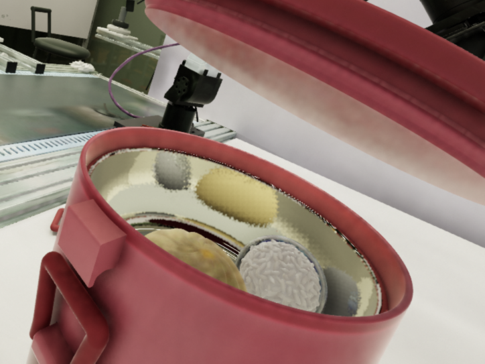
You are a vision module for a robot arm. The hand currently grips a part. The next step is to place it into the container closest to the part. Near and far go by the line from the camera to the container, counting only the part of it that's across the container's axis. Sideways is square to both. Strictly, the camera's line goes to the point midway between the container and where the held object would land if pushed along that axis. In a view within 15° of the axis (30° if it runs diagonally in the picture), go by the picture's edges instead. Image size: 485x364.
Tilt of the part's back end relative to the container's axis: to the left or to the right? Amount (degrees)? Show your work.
Bottom at (293,101)
10 mm back along its center line: (308,78)
If it were straight, that would be at (303,76)
The difference has a component of 5.2 px to the right
At about 2.85 px/mm, that's 5.2 / 2.85 = 1.8 mm
Its back end leans asin(1.8 / 10) = 10° that way, so its bottom points to the left
Answer: right, 10°
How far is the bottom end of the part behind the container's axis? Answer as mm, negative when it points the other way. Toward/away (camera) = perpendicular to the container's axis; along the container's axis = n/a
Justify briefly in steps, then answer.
Bottom at (293,101), container at (233,189)
Gap along the axis ≈ 48.9 mm
Pushed straight in, it lands at (248,211)
Its miss has a component of 13.9 px toward the viewer
Scale that way ≈ 0.85 px/mm
Offset = 13.9 / 0.85 = 16.4 mm
Answer: -16.4
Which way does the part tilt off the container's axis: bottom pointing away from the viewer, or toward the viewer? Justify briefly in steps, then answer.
If it were straight, the part would be seen about 85° from end-on
It's seen about 96° from end-on
Its back end leans 96 - 85 = 11° away from the viewer, so its bottom points toward the viewer
Answer: toward
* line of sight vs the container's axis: 69°
